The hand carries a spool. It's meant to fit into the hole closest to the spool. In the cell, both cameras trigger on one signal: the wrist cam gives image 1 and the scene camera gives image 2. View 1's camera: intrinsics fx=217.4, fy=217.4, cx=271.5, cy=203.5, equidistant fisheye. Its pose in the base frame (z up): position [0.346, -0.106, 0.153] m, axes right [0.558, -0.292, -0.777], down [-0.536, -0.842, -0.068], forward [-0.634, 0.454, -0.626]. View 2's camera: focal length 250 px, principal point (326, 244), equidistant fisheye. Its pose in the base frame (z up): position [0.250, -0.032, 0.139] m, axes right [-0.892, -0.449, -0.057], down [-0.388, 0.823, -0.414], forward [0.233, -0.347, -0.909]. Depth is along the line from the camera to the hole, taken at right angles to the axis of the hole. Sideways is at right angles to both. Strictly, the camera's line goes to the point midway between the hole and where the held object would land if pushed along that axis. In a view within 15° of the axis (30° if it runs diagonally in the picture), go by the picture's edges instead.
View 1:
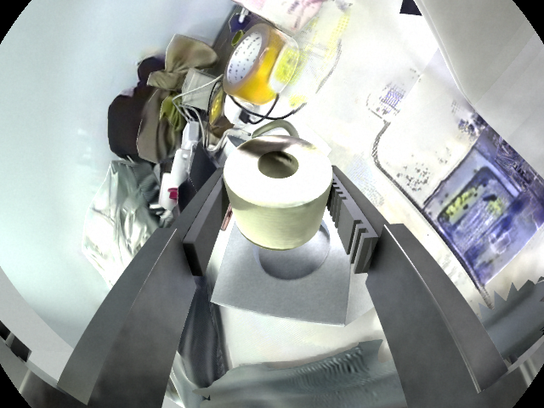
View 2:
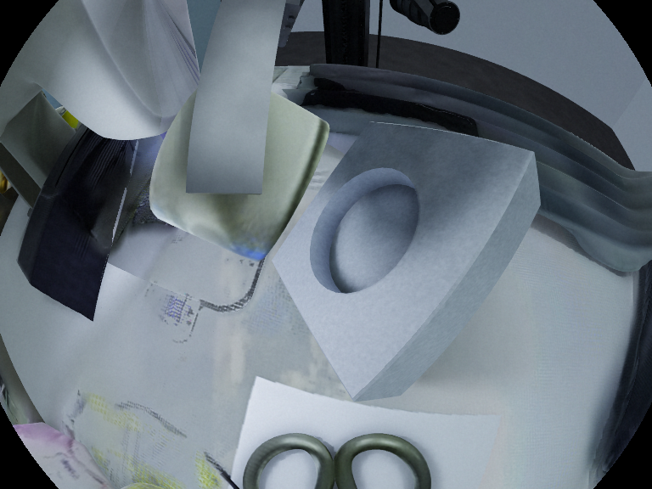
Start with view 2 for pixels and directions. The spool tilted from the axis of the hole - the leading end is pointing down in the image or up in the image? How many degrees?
up, 6°
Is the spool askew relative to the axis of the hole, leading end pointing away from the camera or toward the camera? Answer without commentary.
toward
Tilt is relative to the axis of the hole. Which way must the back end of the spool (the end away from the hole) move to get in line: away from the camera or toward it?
Toward it
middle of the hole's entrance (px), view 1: (290, 240)
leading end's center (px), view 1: (278, 212)
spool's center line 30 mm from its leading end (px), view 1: (278, 163)
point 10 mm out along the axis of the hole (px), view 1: (286, 233)
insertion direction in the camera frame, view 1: [0.28, 0.56, 0.78]
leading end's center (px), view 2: (289, 190)
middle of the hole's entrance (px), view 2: (356, 225)
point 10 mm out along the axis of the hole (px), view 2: (336, 210)
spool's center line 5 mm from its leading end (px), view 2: (273, 182)
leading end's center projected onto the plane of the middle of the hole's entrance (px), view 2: (352, 232)
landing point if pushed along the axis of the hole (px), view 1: (290, 236)
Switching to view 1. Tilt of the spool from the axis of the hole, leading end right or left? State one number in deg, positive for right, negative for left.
-15
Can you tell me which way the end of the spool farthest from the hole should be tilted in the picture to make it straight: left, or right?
Left
